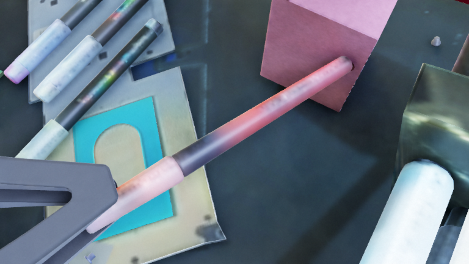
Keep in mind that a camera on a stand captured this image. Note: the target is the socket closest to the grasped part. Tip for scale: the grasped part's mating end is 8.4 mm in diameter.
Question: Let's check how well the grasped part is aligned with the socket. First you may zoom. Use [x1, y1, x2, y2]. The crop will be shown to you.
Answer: [310, 30, 410, 130]
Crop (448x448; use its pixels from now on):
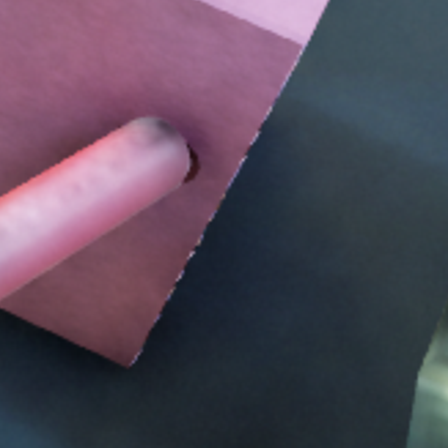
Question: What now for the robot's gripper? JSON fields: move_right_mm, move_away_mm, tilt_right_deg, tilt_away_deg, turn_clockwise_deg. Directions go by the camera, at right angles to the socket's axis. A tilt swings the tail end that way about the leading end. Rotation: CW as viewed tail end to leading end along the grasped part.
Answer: {"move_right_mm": -0.9, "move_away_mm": 4.8, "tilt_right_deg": 27, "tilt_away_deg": 3, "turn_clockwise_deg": 0}
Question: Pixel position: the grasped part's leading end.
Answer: (170, 144)
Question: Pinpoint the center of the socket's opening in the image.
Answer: (155, 154)
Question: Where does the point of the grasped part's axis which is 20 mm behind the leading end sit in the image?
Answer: (15, 238)
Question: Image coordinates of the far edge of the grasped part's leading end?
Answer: (158, 165)
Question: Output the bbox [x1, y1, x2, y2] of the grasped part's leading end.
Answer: [143, 111, 197, 178]
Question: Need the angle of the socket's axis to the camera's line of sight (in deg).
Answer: 56°
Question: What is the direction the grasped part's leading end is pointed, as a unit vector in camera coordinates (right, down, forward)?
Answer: [0.81, -0.50, 0.30]
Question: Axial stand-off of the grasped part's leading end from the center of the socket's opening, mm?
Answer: 1.5 mm
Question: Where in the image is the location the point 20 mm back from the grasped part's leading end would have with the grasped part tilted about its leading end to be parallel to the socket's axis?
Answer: (90, 302)
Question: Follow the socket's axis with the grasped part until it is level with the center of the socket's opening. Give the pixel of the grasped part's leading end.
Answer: (176, 133)
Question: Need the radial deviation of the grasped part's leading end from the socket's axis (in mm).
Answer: 4.9 mm
